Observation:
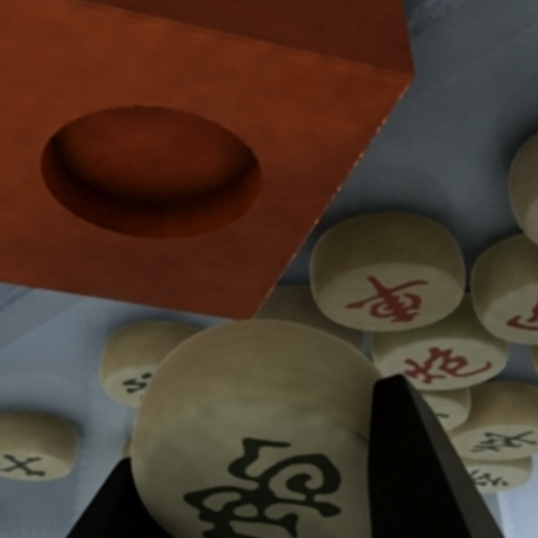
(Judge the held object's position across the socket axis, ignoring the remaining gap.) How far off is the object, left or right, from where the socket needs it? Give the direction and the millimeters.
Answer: 20.4 mm right
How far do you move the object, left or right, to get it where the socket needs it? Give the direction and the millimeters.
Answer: 20.4 mm left
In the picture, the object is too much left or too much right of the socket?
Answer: Too much right
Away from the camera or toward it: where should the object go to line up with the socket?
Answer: Toward it
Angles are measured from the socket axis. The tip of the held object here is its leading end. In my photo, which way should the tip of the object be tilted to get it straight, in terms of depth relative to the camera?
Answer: Toward the camera
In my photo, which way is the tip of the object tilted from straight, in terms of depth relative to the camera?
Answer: Away from the camera
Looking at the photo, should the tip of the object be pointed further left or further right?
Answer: It should be pointed further left.
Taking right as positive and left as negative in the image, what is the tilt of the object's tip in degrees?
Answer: 7°
